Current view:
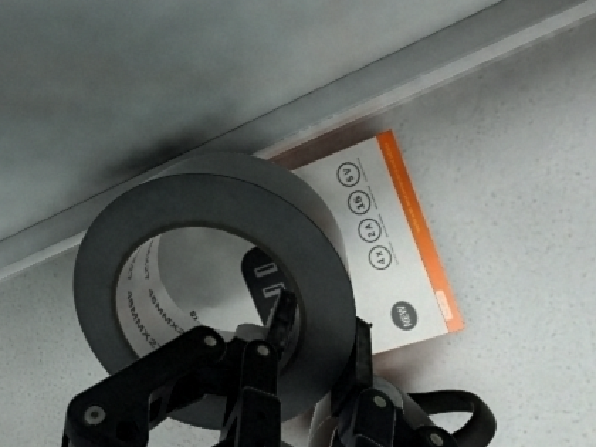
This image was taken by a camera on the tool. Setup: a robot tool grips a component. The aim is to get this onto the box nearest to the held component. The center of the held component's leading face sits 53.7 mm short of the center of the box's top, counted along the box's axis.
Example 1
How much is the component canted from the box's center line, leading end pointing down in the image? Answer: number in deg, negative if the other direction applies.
-11
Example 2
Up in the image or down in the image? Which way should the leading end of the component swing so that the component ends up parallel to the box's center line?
down
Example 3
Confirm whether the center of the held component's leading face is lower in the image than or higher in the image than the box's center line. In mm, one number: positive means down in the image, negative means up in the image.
-22.2
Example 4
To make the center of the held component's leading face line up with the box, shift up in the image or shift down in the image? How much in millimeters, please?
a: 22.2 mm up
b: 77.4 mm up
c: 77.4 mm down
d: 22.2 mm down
d
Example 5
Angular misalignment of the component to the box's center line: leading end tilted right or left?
right
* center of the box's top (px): x=271, y=284
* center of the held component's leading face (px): x=227, y=266
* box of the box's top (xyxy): [103, 127, 466, 411]
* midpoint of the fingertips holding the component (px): x=317, y=322
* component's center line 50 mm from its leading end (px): x=203, y=315
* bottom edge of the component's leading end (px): x=230, y=362
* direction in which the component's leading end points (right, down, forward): [0.25, -0.35, 0.91]
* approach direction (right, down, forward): [0.21, -0.16, 0.96]
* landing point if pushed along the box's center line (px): x=240, y=248
